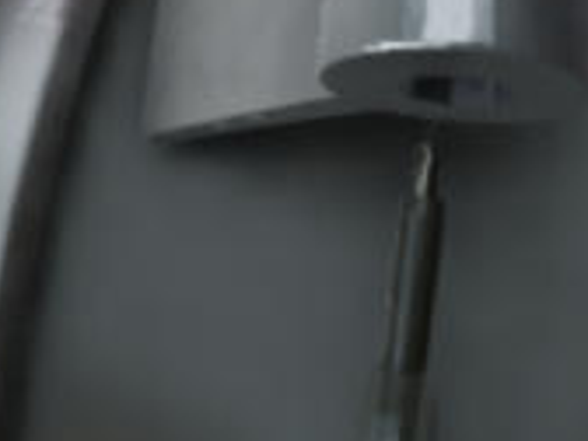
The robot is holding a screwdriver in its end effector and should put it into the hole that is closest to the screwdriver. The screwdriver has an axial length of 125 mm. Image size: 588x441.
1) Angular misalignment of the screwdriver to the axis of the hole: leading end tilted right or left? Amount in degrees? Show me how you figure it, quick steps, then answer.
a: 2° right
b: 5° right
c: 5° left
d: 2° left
Leading end at [431, 130]
30 mm back along its center line: [404, 366]
If it were straight, that would be at [411, 379]
The difference has a component of 8.9 px left
At about 8.0 px/mm, that's 8.9 / 8.0 = 1.1 mm
Its rear end leans asin(1.1 / 30) = 2° that way, so its leading end points right
Answer: a
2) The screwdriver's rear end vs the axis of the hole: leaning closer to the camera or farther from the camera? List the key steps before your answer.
If it were straight, the screwdriver would be seen about 79° from end-on
It's seen about 90° from end-on
Its rear end leans 90 - 79 = 11° farther from the camera, so its leading end points closer to the camera
Answer: farther
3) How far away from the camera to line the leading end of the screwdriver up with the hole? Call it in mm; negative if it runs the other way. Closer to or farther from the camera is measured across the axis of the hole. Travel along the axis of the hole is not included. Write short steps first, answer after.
Leading end at [431, 130], hole at [458, 91]
Gap along the axis ≈ 3.7 mm
Pushed straight in, it lands at [433, 101]
Its miss has a component of 11.3 px farther from the camera
Scale that way ≈ 2.07 px/mm
Offset = 11.3 / 2.07 = 5.5 mm
Answer: -5.5
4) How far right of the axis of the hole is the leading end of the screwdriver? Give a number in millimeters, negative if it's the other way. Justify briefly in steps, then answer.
Leading end at [431, 130], hole at [458, 91]
Gap along the axis ≈ 3.7 mm
Pushed straight in, it lands at [433, 101]
Its miss has a component of 24.2 px left
Scale that way ≈ 8.55 px/mm
Offset = 24.2 / 8.55 = 2.8 mm
Answer: -2.8
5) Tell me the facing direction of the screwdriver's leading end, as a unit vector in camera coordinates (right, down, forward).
[0.10, -0.97, -0.24]
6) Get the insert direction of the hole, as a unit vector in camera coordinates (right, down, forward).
[0.08, -1.00, -0.05]
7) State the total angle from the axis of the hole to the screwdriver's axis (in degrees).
11
